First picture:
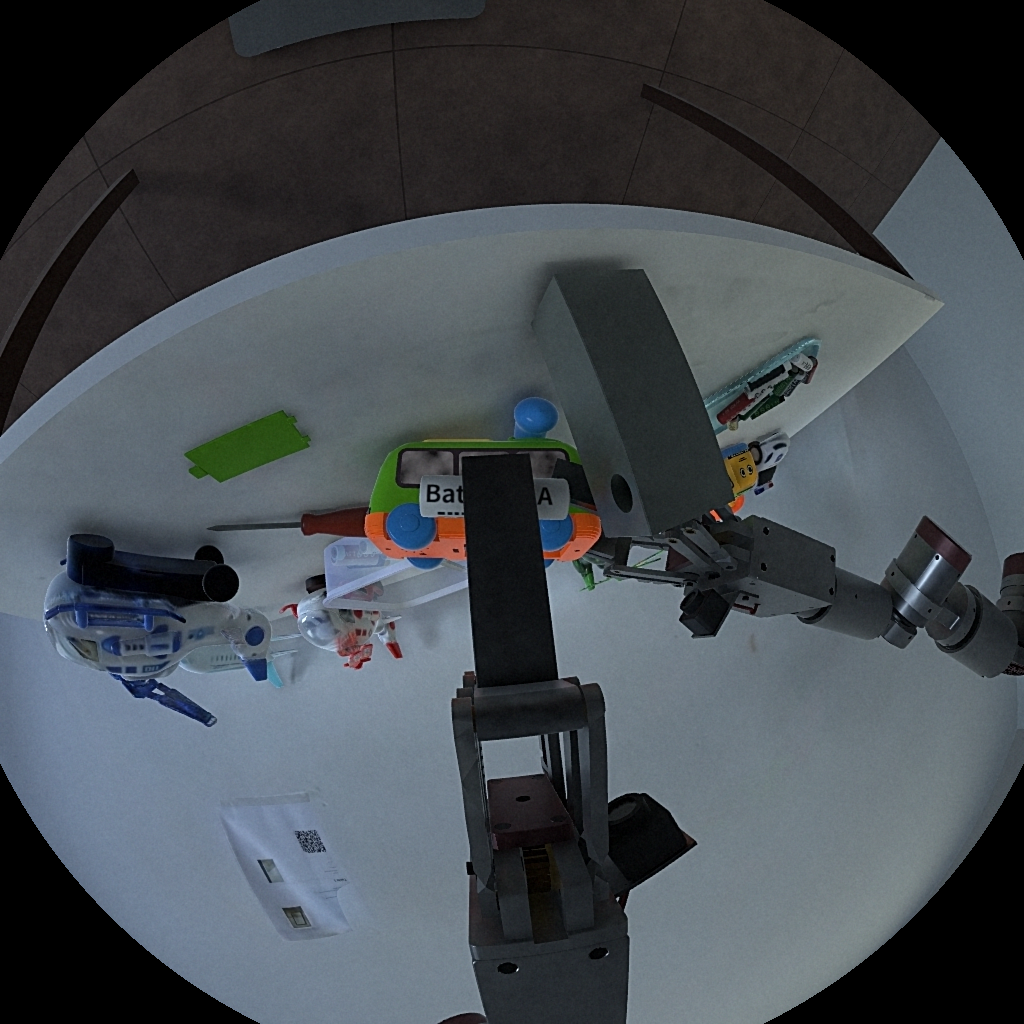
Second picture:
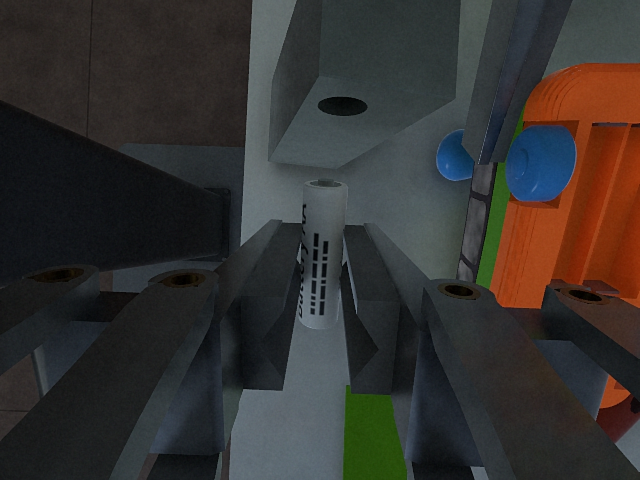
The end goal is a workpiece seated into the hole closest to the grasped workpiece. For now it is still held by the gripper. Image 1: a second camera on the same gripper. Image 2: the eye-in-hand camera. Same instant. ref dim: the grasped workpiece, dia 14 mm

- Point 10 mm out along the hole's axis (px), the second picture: (340, 140)
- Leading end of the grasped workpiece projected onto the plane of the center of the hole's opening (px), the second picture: (329, 110)
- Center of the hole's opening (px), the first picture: (621, 493)
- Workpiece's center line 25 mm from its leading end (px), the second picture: (321, 254)
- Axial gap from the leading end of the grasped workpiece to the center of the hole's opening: 21.7 mm
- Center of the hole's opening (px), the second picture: (342, 106)
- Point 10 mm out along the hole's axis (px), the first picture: (598, 501)
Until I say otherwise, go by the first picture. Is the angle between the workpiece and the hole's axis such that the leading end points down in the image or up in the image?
Down
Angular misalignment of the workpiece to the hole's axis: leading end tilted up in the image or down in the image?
Down
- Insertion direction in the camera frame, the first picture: [0.93, -0.30, 0.20]
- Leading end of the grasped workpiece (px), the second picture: (326, 179)
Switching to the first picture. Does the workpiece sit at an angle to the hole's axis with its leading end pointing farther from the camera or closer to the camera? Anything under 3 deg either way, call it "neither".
Closer
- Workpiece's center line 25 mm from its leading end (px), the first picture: (496, 497)
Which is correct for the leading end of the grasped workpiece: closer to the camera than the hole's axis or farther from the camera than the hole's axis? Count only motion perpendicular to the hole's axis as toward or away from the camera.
Closer
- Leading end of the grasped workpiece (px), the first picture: (568, 499)
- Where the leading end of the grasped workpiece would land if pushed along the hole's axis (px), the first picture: (621, 482)
